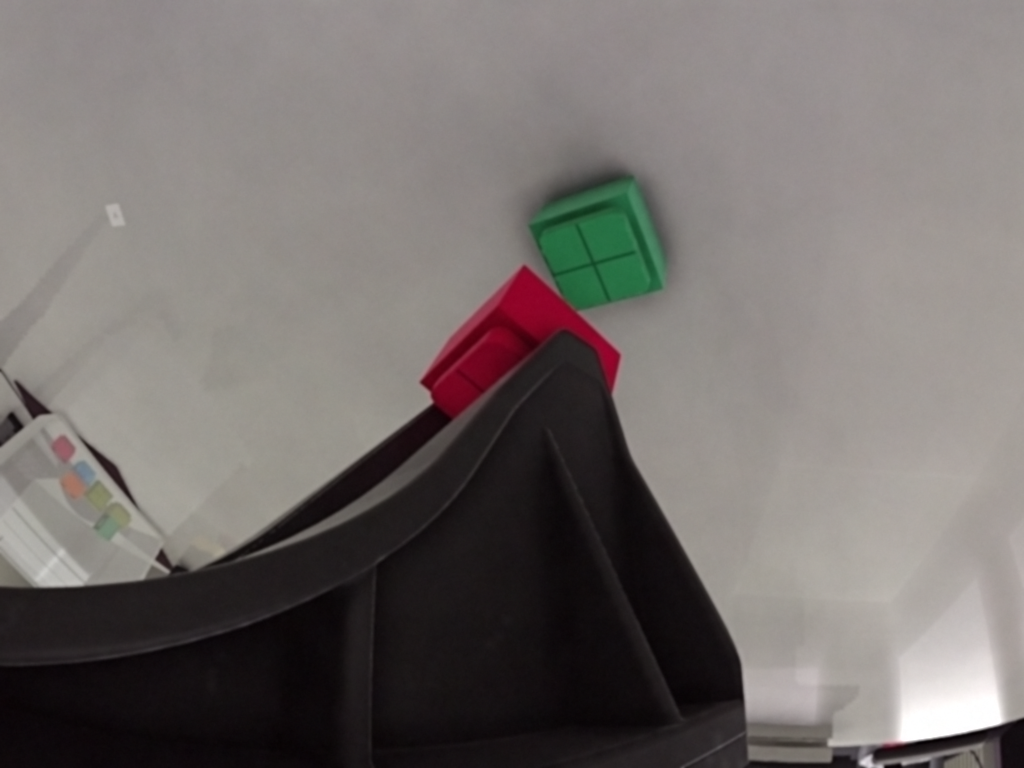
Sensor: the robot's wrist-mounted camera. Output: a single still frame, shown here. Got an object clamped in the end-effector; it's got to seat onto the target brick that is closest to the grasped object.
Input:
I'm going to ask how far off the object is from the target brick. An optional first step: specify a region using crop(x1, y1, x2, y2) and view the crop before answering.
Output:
crop(380, 200, 730, 550)
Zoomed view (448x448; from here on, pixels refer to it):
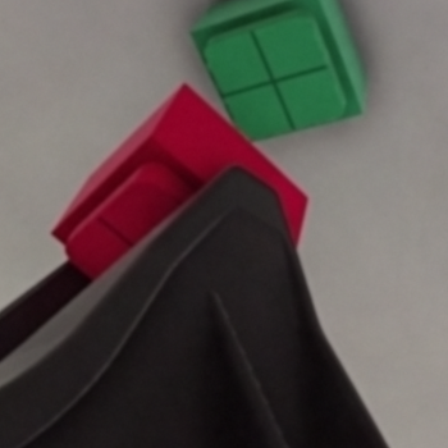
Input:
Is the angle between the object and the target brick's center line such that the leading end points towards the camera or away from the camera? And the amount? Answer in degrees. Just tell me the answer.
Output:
0°
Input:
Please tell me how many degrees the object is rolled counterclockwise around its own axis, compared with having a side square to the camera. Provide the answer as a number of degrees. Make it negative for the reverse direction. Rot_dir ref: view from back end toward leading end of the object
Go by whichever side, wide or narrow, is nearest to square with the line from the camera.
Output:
-20
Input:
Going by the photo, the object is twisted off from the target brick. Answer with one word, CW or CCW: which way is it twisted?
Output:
CCW
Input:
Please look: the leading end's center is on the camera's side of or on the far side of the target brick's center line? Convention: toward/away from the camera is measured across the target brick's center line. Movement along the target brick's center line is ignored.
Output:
Far side
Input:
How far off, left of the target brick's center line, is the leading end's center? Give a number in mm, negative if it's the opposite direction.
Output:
6.1
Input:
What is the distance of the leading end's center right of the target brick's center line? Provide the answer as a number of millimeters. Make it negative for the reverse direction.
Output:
-6.1
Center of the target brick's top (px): (273, 81)
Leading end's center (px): (194, 186)
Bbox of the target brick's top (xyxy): [197, 11, 348, 144]
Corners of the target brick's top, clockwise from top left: (197, 46), (307, 11), (348, 117), (243, 144)
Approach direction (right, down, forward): [0.30, -0.61, 0.73]
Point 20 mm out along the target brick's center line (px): (256, 123)
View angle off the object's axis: 38°
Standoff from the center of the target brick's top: 33.6 mm
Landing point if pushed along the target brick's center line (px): (233, 106)
